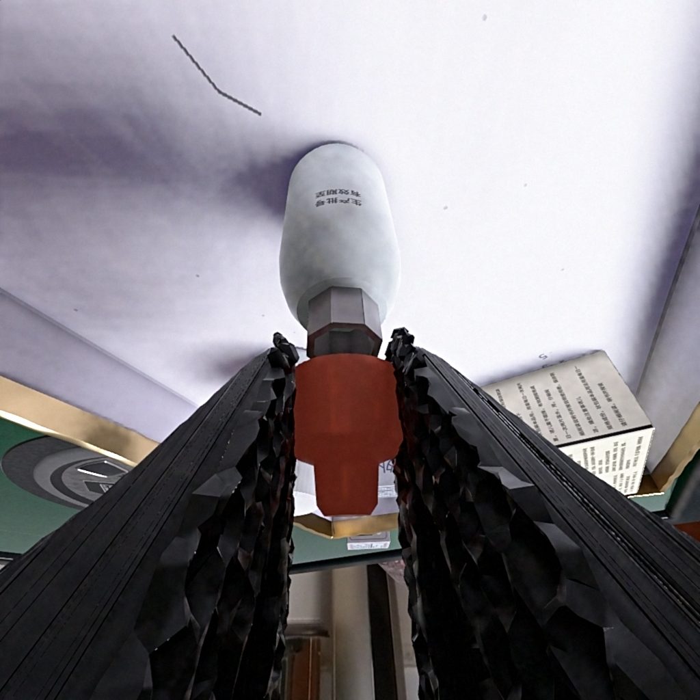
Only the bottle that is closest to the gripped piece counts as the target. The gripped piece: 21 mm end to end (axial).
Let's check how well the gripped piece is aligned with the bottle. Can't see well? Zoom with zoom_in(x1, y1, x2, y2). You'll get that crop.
zoom_in(210, 230, 510, 530)
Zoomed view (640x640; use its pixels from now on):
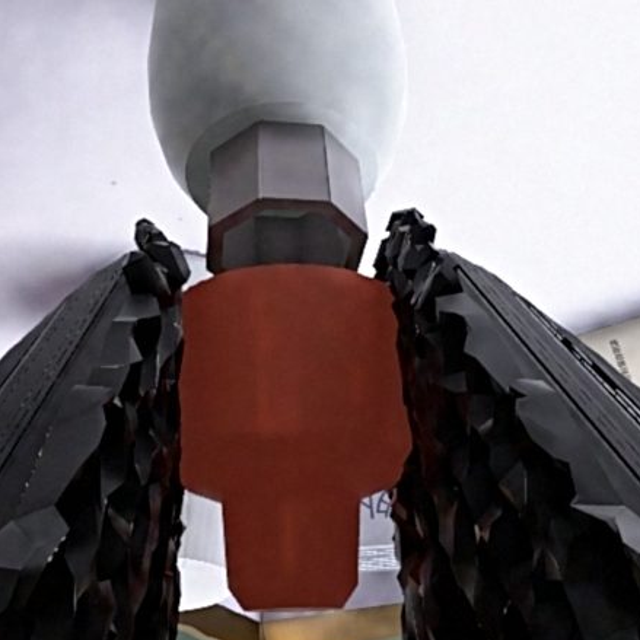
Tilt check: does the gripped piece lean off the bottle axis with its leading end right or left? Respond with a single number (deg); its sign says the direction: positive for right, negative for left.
1
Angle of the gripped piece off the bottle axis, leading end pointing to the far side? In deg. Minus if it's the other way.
-11
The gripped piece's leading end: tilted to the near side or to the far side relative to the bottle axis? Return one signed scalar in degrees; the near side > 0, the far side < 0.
11
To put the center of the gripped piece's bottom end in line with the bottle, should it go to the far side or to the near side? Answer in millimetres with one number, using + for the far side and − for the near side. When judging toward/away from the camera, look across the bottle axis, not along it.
-0.2
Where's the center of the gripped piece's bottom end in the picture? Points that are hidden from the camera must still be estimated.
(287, 317)
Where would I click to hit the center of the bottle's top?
(285, 253)
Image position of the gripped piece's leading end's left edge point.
(168, 320)
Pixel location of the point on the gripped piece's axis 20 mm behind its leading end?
(292, 592)
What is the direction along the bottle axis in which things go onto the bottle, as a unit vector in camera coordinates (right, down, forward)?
[-0.03, -0.77, 0.63]
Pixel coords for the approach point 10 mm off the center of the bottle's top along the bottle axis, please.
(288, 353)
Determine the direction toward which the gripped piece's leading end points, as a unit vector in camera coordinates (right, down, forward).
[-0.03, -0.88, 0.47]
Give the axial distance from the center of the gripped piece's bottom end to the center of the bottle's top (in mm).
6.5 mm
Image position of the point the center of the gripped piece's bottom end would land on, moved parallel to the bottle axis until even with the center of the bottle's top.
(285, 255)
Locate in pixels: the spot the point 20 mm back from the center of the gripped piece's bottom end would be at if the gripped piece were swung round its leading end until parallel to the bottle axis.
(295, 581)
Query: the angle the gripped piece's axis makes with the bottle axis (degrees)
11°
